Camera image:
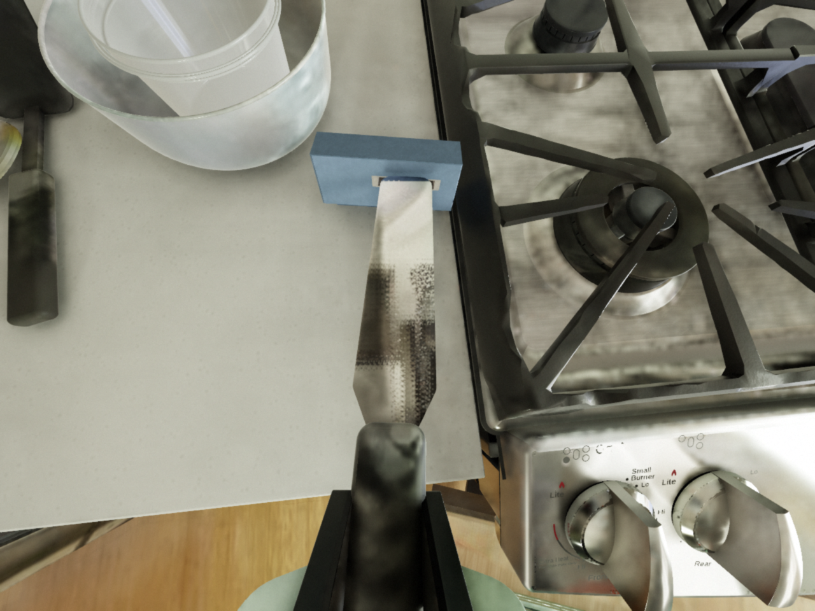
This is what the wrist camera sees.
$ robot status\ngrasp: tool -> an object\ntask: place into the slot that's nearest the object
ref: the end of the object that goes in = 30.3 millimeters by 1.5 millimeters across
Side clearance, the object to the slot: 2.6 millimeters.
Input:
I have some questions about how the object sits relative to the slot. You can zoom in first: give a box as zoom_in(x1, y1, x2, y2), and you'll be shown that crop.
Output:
zoom_in(290, 110, 530, 350)
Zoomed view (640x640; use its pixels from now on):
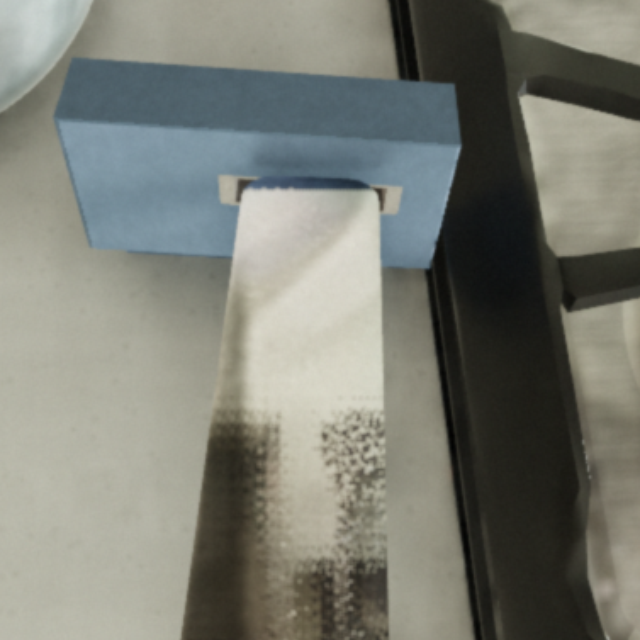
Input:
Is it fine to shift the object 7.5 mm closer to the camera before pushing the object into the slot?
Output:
Not yet. That move goes the wrong way. Move the object 7.5 mm farther from the camera. Then guide it straight in.
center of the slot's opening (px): [310, 196]
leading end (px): [311, 179]
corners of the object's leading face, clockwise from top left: [257, 174], [366, 179], [365, 184], [257, 179]
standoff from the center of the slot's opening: 4.1 mm
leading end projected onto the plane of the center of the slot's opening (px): [312, 167]
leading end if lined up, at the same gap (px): [309, 207]
